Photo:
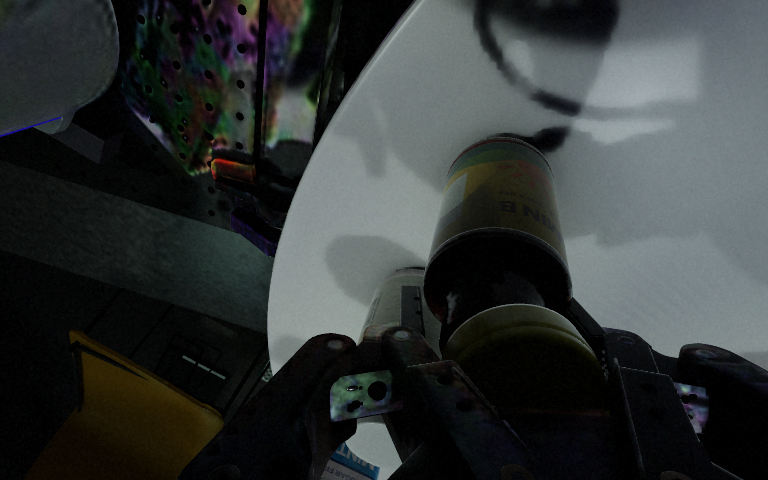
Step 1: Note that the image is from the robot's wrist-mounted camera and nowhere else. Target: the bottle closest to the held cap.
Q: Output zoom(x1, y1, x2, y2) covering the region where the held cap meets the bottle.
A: zoom(380, 170, 660, 450)
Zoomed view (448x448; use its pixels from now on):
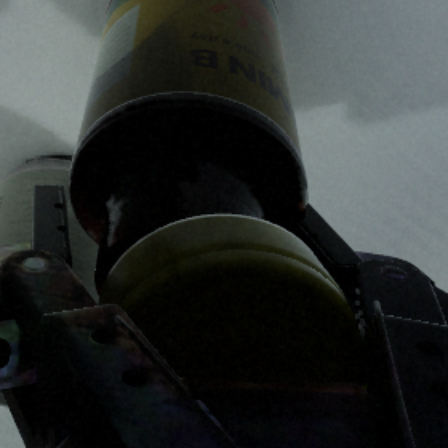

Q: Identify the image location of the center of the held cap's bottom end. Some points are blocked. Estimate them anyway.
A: [211, 311]

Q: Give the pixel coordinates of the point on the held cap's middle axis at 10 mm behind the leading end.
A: [226, 352]

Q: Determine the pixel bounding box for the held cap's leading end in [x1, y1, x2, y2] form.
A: [97, 213, 329, 397]

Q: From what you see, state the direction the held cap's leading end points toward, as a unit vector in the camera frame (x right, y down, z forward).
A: [0.04, -0.39, 0.92]

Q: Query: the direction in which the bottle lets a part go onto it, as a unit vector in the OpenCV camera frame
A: [0.22, -0.59, 0.78]

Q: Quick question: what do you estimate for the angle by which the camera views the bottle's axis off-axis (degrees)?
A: 49.9

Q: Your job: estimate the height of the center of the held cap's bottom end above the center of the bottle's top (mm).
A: 8.1

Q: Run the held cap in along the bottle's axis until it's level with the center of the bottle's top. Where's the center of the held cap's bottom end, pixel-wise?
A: [211, 275]

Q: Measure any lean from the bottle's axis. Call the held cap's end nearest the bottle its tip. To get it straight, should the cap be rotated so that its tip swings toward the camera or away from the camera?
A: Toward the camera

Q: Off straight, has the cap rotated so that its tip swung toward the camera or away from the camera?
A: Away from the camera

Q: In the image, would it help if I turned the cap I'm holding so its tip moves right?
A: Yes

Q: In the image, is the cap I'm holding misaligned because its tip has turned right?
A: No

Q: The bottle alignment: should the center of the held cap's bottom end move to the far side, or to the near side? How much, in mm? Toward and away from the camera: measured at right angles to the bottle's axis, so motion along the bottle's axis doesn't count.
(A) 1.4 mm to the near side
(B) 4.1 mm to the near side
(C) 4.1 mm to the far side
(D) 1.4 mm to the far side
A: C

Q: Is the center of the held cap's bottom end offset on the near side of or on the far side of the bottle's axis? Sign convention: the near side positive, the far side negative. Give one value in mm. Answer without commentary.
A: +4.1
